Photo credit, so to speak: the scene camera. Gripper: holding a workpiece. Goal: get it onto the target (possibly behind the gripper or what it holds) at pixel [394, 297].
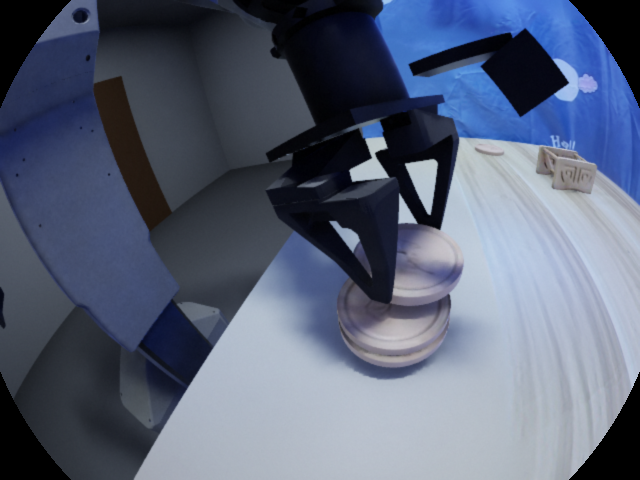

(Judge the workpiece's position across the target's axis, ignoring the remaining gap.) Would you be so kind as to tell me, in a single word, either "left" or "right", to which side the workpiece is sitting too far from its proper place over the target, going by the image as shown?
right

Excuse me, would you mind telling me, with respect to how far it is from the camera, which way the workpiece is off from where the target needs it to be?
Too far from the camera

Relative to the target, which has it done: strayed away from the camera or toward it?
away
